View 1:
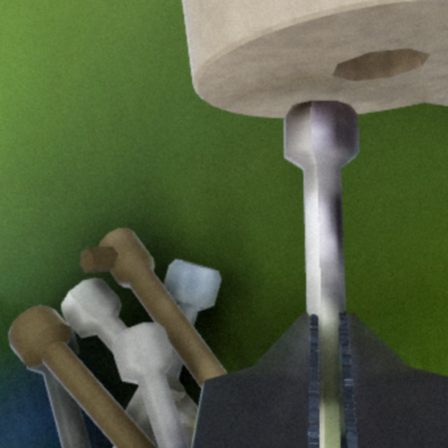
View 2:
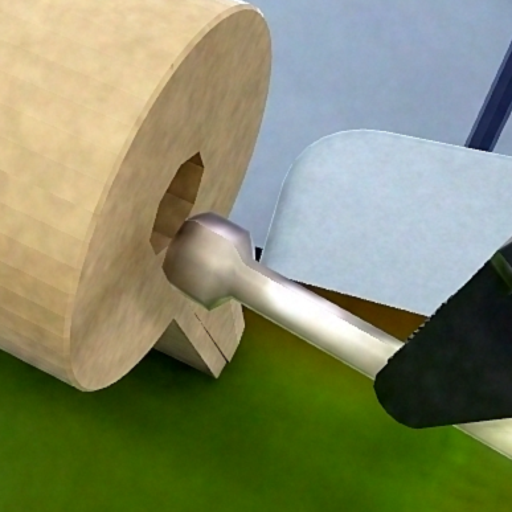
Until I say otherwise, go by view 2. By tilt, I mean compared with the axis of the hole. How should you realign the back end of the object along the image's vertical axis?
Tilt it up

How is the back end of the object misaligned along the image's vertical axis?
Tilted down

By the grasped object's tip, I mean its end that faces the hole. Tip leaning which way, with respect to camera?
Away from the camera.

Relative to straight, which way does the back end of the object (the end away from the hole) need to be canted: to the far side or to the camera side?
Far side

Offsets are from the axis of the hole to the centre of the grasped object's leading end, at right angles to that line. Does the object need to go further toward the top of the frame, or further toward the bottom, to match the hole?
Further toward the top

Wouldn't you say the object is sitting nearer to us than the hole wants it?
Yes
